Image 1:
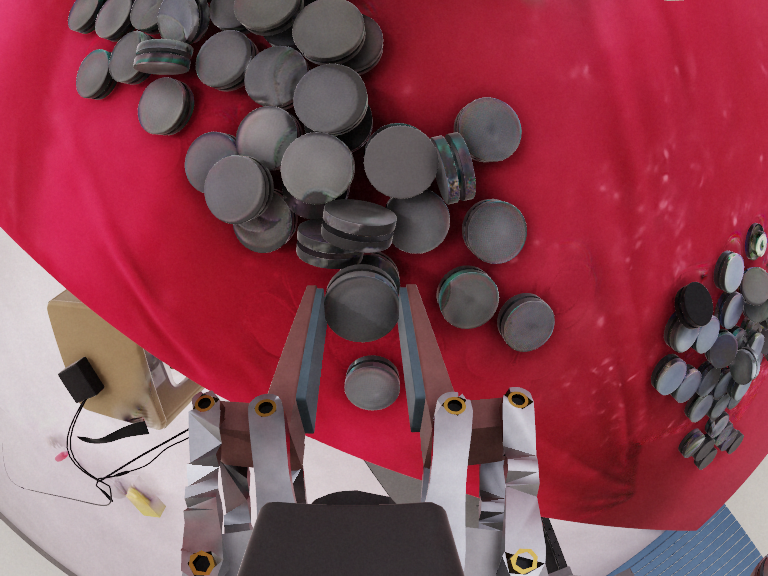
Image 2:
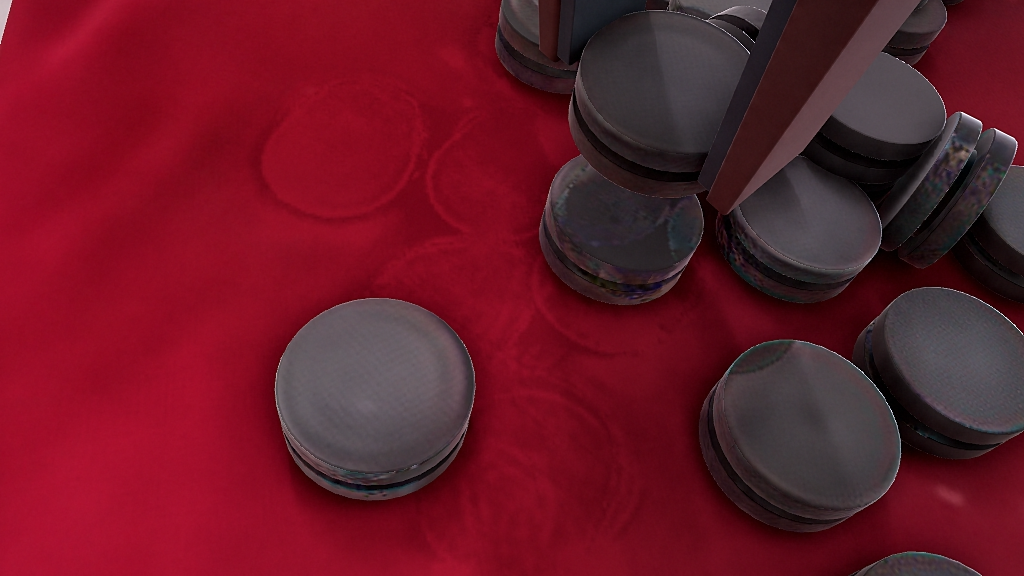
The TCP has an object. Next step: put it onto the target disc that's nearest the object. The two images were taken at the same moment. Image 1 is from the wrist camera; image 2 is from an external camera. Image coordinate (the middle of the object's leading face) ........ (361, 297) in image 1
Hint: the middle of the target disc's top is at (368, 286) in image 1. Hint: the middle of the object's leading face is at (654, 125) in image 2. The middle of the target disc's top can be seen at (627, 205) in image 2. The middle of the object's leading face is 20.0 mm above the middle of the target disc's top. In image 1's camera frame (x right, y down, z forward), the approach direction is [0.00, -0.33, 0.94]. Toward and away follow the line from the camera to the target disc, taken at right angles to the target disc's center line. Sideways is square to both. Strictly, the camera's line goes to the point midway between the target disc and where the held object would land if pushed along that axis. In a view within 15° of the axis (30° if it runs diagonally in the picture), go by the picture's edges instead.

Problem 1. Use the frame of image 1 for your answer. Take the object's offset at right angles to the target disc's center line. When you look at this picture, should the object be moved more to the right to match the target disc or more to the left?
right
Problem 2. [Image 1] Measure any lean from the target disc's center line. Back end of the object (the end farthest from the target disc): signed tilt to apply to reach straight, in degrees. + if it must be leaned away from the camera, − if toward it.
-6°
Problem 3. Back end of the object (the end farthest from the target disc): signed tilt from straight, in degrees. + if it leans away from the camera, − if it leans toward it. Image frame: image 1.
6°
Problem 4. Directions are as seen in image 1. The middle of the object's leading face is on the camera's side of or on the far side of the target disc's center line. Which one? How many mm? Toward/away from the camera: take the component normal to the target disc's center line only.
Camera's side, 1.3 mm
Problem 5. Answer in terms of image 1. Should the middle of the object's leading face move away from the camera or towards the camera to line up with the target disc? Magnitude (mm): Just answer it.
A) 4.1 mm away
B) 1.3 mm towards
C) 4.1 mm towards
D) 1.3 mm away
D
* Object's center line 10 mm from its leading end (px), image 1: (361, 307)
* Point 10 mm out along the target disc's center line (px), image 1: (367, 293)
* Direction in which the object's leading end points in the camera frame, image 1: [-0.06, -0.44, 0.90]
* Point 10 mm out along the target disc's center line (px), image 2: (641, 172)
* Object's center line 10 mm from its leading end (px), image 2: (669, 89)
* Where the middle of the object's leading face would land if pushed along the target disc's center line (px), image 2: (625, 196)
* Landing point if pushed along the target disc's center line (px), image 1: (364, 283)
